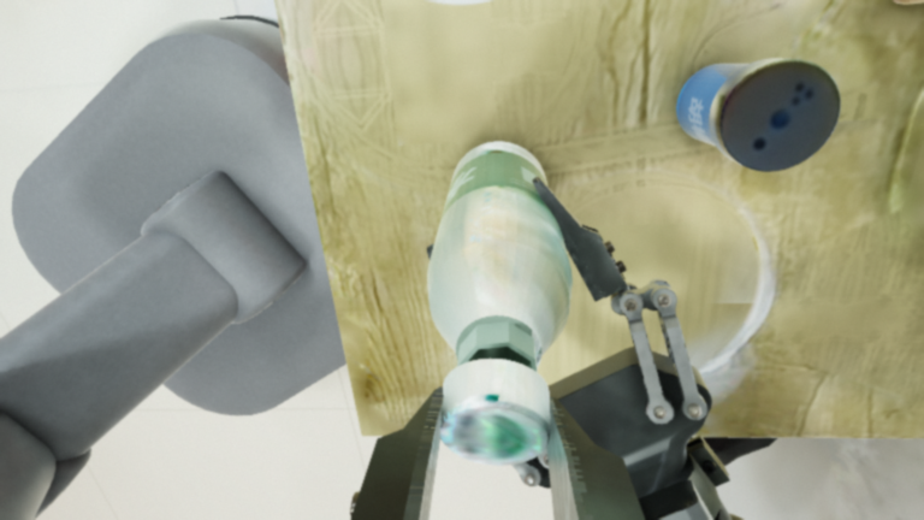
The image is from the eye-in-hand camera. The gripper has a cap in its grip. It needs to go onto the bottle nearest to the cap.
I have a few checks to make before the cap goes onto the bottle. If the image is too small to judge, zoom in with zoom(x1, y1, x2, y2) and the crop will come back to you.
zoom(380, 290, 570, 480)
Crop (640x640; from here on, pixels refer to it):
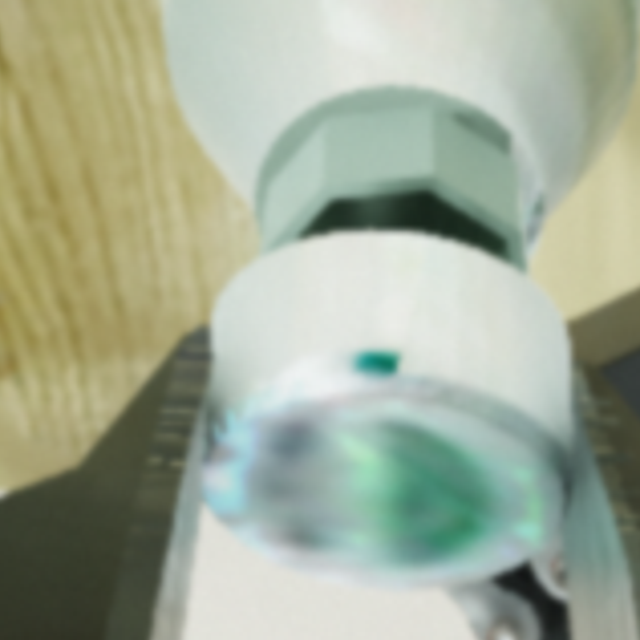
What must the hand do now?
Swing the cap's rear end 15° toward the viewer, pivoting on its leading end. Move the cap 2 mm away from the viewer. Then push it straight on.
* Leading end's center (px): (388, 340)
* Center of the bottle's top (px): (396, 290)
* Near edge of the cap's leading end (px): (390, 224)
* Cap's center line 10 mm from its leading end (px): (384, 446)
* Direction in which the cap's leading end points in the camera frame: [0.08, -0.65, 0.76]
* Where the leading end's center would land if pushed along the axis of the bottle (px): (390, 272)
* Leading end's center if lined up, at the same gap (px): (394, 358)
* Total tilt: 15°
